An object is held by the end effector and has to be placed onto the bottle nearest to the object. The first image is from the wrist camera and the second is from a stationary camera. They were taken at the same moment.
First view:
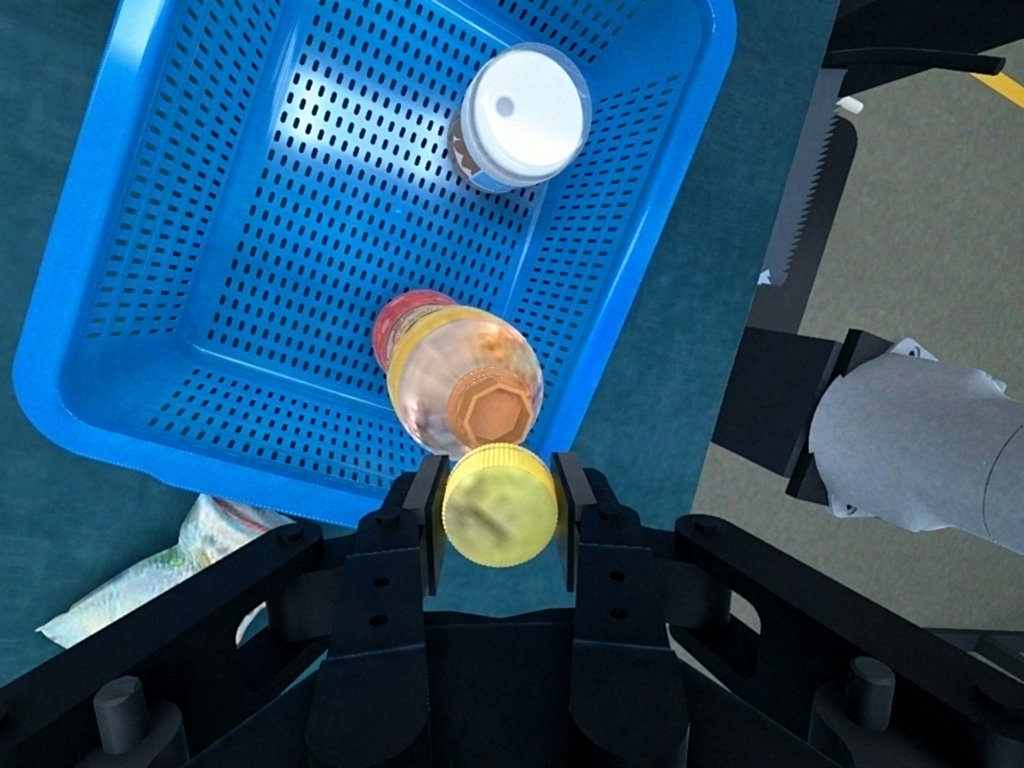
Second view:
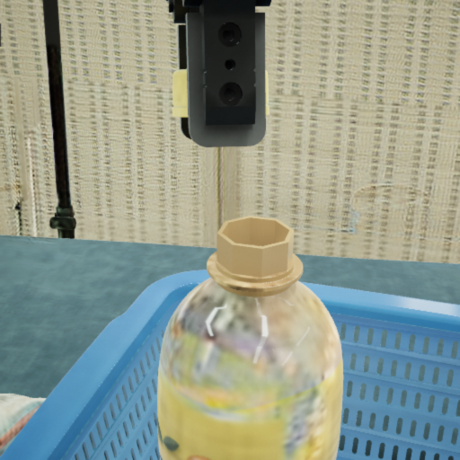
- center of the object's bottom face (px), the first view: [500, 494]
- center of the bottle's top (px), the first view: [499, 419]
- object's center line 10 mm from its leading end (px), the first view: [500, 510]
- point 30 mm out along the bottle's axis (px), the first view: [527, 447]
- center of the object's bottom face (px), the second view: [220, 115]
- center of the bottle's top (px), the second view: [255, 231]
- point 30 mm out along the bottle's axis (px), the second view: [258, 142]
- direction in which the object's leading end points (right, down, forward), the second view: [0.02, 0.99, 0.17]
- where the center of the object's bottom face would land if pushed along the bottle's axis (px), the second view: [219, 220]
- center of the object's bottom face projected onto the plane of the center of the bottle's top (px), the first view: [471, 451]
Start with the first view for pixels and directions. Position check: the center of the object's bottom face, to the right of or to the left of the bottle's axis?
left
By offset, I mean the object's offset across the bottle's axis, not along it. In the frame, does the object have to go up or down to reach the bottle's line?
It has to go up in the frame.
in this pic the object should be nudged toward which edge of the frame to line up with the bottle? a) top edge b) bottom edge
a
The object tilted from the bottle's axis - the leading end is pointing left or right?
right
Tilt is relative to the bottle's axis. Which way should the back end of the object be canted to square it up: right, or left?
It should be canted right.
